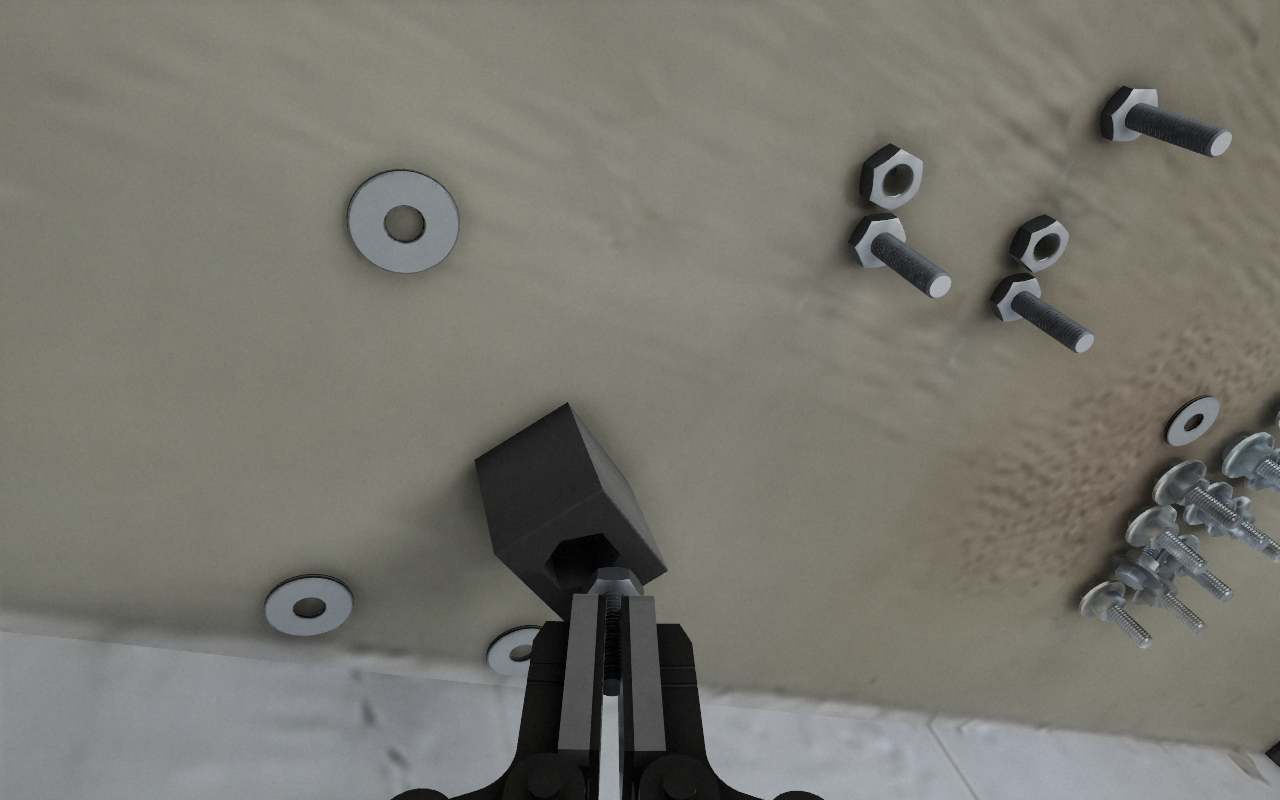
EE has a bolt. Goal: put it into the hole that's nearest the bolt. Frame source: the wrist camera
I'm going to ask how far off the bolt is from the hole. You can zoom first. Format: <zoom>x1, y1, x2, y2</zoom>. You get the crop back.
<zoom>460, 490, 720, 750</zoom>
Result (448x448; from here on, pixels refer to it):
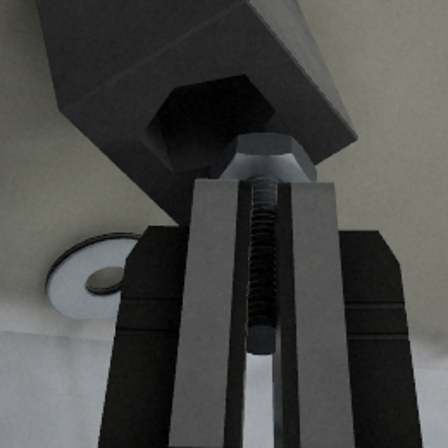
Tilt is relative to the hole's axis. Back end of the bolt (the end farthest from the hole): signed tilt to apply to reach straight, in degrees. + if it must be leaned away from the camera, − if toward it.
7.7°
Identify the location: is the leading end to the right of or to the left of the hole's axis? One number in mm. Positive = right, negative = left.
4.8
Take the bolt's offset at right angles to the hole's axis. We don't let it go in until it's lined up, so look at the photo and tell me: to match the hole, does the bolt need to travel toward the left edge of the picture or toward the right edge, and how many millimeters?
Toward the left edge, 4.8 mm
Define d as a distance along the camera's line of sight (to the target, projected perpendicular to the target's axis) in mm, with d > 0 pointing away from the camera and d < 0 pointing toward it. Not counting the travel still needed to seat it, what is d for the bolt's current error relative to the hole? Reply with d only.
7.4
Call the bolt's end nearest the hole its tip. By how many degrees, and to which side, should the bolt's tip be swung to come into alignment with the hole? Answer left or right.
14.7 degrees, left
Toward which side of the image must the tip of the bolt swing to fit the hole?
Left
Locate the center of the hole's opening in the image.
[208, 124]
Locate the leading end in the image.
[263, 166]
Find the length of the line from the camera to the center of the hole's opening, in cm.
17.0 cm
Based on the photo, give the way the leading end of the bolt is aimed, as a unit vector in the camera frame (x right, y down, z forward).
[-0.02, -0.51, 0.86]
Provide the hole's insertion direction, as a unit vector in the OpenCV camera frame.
[-0.30, -0.55, 0.78]
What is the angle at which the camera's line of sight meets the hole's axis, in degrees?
47.7 degrees
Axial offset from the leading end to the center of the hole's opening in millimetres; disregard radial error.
3.2 mm
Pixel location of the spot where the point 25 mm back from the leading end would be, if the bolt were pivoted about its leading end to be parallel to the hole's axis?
[323, 331]
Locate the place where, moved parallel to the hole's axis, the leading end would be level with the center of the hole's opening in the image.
[257, 148]
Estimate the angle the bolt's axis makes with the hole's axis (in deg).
16.6 degrees
